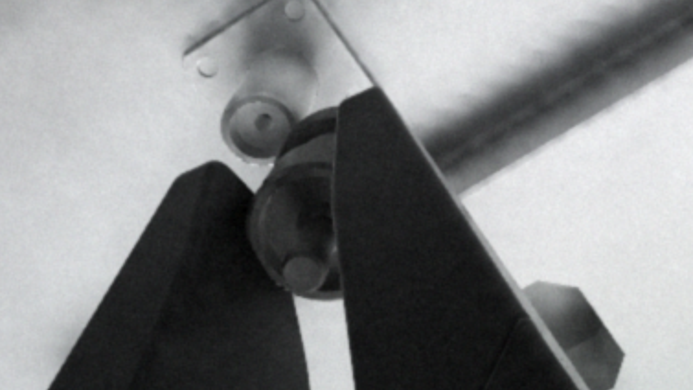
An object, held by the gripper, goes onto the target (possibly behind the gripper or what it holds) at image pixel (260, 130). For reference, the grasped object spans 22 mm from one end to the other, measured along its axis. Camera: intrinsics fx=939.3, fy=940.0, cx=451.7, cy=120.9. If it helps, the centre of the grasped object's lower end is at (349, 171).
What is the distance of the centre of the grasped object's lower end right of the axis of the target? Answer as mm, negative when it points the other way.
10
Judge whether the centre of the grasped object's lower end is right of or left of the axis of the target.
Right
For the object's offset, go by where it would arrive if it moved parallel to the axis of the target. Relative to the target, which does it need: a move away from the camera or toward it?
toward
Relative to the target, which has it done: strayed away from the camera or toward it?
away
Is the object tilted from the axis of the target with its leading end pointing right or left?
Right
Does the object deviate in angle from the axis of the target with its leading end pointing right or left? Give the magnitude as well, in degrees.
Right, 6°
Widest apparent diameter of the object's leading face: 143 px
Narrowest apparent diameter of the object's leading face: 130 px
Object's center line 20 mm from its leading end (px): (308, 260)
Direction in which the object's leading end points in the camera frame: [0.07, -0.31, 0.95]
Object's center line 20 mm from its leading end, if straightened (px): (328, 273)
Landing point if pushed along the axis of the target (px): (350, 165)
